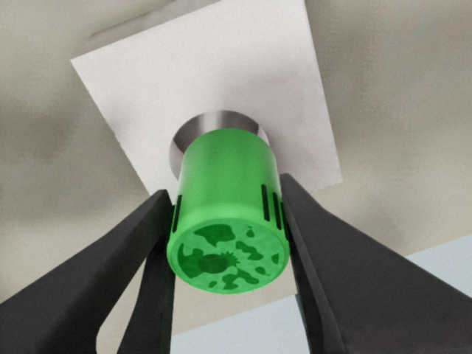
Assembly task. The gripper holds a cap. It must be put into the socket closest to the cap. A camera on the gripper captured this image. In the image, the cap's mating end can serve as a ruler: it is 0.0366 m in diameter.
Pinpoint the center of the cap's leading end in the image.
(229, 168)

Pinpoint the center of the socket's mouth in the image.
(220, 157)

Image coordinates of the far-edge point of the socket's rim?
(227, 197)

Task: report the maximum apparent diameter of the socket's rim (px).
101

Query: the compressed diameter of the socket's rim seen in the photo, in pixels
87

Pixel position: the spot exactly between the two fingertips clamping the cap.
(225, 196)

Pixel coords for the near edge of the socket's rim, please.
(211, 110)

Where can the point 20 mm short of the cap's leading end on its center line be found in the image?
(228, 202)

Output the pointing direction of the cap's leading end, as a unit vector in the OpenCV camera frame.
[-0.01, -0.62, 0.79]

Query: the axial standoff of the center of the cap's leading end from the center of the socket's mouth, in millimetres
4.2

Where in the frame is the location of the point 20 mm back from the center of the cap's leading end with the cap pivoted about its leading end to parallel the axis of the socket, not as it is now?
(234, 198)

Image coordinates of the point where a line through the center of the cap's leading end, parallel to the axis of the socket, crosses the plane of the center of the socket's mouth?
(228, 162)

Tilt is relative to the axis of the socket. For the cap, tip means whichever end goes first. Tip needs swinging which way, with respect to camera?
Away from the camera.

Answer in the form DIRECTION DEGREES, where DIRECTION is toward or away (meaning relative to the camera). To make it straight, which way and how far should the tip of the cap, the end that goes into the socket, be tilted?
away 4

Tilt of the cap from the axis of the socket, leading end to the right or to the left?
right

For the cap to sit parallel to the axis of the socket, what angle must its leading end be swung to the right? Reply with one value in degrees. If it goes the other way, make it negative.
-7

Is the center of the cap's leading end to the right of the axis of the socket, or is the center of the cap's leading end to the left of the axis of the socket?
right

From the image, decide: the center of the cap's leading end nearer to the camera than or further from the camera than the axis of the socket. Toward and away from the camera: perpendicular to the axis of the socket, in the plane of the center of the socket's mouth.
further

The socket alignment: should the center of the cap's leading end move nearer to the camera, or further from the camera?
nearer
